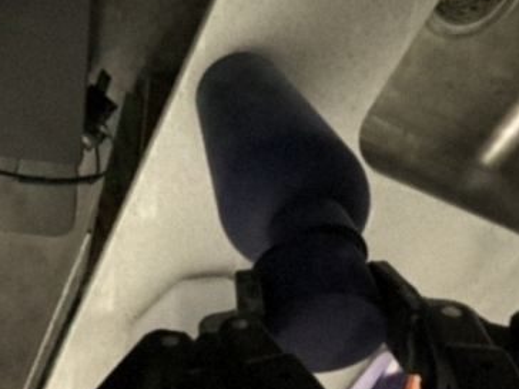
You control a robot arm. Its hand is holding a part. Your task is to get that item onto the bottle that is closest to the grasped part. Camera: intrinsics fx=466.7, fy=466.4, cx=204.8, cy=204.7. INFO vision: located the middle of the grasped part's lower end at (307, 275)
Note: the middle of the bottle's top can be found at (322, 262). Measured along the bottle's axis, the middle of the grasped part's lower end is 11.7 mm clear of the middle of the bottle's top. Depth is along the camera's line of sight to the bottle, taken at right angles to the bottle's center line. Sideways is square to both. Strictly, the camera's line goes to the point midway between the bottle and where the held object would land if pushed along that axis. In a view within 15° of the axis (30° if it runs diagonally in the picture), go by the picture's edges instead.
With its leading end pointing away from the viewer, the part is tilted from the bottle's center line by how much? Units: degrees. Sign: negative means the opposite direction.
-5
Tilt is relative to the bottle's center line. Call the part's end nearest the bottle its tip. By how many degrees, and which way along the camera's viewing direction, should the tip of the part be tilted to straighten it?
5° away from the camera
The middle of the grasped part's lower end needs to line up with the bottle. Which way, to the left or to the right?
Right
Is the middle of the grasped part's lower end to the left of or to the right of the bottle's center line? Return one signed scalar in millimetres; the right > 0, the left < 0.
-7.1
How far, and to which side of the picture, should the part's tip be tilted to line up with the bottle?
7° to the left
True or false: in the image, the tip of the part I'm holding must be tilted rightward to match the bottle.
False
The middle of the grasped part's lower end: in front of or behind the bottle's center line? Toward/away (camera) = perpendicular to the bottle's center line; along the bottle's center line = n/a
In front
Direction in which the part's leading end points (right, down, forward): [-0.01, -0.61, 0.79]
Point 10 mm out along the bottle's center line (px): (330, 278)
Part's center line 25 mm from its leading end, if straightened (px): (328, 324)
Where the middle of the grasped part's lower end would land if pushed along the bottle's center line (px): (299, 256)
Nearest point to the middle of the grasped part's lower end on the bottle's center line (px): (331, 281)
